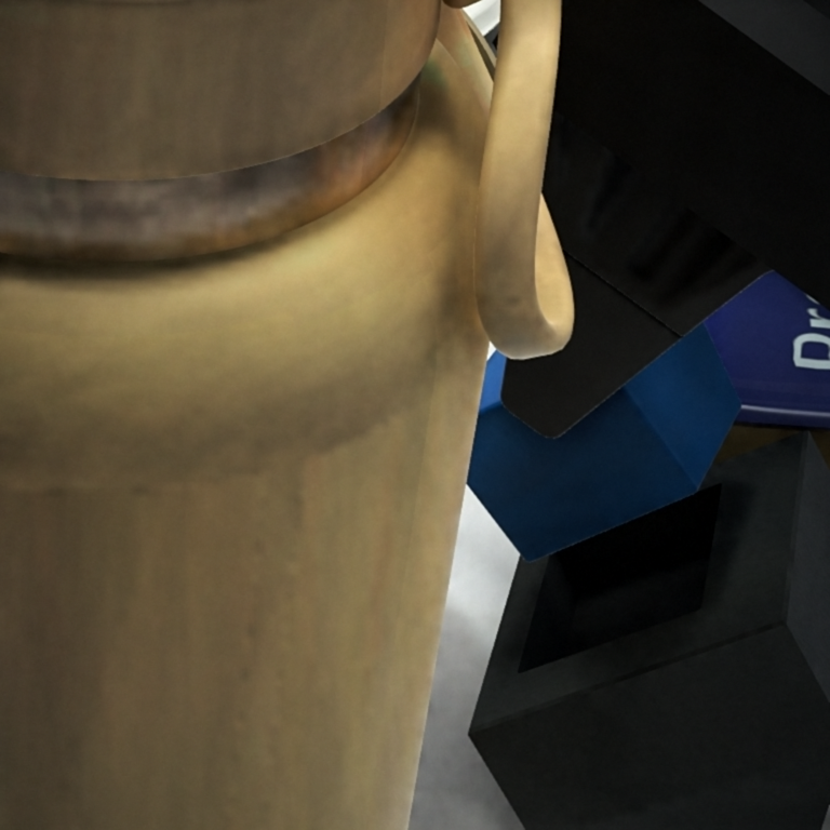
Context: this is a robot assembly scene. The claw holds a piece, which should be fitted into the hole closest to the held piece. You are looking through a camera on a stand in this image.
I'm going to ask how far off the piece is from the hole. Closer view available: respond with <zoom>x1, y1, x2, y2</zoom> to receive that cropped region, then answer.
<zoom>330, 330, 830, 830</zoom>
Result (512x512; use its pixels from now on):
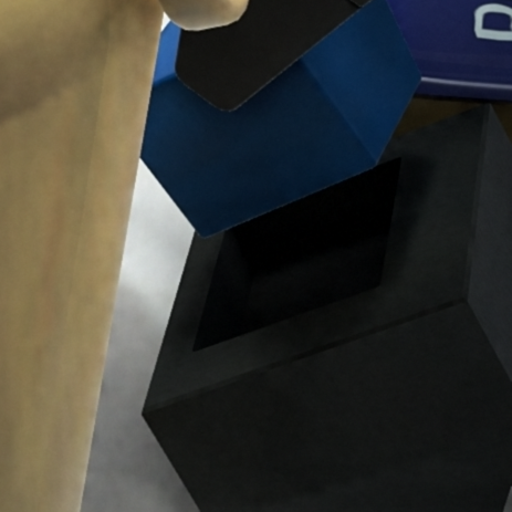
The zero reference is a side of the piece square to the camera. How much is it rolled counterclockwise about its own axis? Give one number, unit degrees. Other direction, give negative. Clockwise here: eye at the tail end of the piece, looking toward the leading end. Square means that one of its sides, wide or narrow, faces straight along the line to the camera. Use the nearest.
-24
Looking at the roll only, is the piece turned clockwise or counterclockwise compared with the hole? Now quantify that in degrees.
Clockwise, 4°
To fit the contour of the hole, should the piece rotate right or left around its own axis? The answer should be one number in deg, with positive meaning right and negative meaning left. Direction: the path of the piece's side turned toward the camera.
4
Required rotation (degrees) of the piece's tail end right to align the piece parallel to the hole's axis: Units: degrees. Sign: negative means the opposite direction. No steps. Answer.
1
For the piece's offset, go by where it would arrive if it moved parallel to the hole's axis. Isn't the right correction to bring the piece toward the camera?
No
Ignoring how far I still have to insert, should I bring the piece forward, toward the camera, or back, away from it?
I should bring it back.
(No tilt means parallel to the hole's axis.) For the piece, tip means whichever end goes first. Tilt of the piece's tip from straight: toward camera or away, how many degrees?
Toward, 8°
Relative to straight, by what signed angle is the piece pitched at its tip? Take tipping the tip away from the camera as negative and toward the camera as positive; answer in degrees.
+8°
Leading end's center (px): (314, 158)
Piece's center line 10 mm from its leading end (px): (285, 107)
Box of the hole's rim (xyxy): [191, 156, 402, 352]
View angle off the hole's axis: 65°
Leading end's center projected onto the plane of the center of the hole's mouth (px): (358, 236)
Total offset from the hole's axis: 11 mm
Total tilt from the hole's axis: 8°
